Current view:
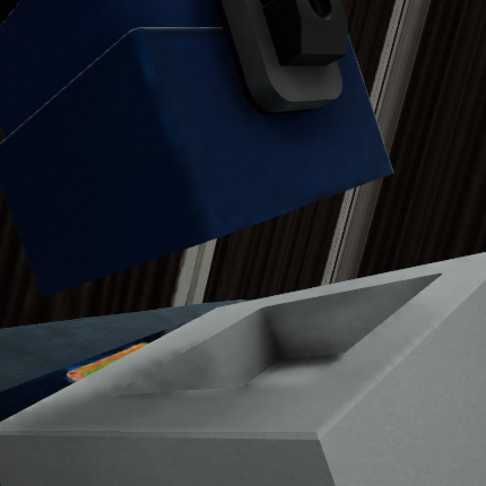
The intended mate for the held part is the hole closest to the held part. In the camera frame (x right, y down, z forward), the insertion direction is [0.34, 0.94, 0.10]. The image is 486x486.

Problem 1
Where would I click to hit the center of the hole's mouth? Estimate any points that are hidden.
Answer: [278, 333]
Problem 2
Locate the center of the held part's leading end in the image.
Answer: [218, 235]
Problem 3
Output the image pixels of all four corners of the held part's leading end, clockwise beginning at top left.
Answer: [39, 298], [222, 232], [397, 172], [209, 240]
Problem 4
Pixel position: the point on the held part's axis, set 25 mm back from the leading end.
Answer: [181, 132]
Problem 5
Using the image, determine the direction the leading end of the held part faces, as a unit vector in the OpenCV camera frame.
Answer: [0.33, 0.94, 0.08]
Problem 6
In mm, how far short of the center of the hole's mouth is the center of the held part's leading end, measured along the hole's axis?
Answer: 28.1 mm
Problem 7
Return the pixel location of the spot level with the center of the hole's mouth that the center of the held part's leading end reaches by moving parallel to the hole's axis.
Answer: [258, 346]
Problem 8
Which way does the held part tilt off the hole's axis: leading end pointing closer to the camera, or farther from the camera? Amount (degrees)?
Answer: 1° closer
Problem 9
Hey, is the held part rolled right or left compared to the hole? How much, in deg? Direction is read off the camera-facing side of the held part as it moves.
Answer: 2° left
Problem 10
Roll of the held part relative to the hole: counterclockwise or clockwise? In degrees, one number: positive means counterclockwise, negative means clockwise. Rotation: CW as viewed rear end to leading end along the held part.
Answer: -2
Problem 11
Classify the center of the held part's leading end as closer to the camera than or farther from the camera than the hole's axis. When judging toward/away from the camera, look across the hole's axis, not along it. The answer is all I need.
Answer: Closer
